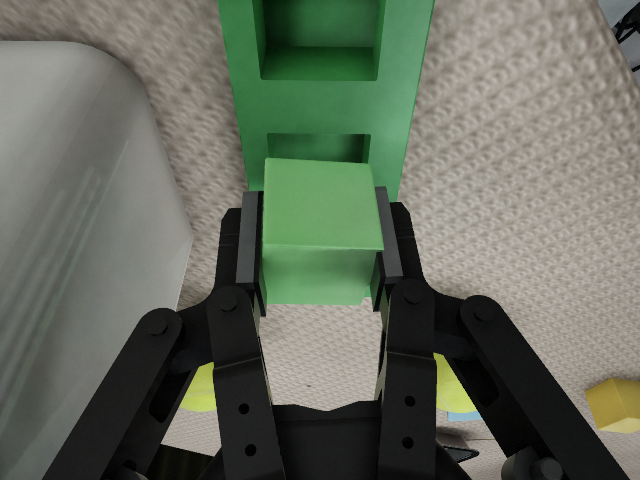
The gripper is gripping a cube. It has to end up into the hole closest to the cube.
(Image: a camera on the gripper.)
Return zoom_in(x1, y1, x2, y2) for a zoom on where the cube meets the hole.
zoom_in(150, 50, 420, 320)
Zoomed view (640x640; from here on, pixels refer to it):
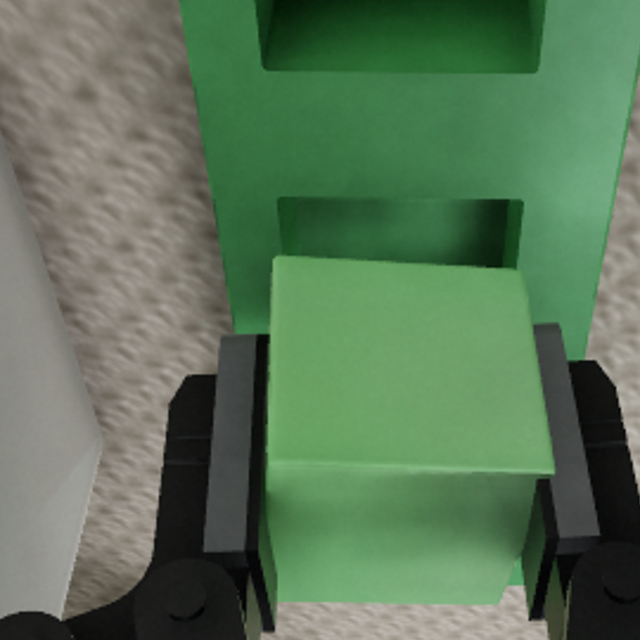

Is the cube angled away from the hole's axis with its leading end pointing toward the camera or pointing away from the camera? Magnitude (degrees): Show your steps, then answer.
If it were straight, the cube would be seen about 45° from end-on
It's seen about 49° from end-on
Its tail end leans 49 - 45 = 4° away from the camera, so its leading end points toward the camera
Final answer: Toward, 4 degrees

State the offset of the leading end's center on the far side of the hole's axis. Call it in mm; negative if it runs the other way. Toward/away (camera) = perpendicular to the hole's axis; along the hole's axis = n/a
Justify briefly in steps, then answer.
Leading end at [386, 343], hole at [400, 290]
Gap along the axis ≈ 14.7 mm
Pushed straight in, it lands at [388, 279]
Its miss has a component of 10.6 px toward the camera
Scale that way ≈ 4.54 px/mm
Offset = 10.6 / 4.54 = 2.3 mm
Final answer: -2.3

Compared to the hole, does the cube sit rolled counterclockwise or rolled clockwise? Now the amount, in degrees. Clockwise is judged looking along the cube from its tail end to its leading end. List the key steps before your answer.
Across its leading end, its midline runs from [269, 337] to [499, 349]
Matched to the hole, that would run from [269, 347] to [501, 339]
So it's rolled about 7° clockwise
Final answer: Clockwise, 7 degrees

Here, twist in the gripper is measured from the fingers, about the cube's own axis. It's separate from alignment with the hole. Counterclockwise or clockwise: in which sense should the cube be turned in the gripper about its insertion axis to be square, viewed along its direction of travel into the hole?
Counterclockwise

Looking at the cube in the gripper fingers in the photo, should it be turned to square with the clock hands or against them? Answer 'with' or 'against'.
against
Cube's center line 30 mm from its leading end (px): [394, 506]
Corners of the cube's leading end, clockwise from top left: [273, 252], [524, 267], [478, 418], [265, 409]
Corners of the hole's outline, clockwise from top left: [276, 196], [524, 199], [505, 370], [294, 367]
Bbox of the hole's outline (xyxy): [276, 196, 524, 370]
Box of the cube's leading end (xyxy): [265, 252, 524, 418]
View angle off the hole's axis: 43 degrees
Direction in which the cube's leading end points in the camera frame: [-0.05, -0.81, 0.58]
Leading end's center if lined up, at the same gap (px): [398, 354]
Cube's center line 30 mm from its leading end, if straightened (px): [380, 499]
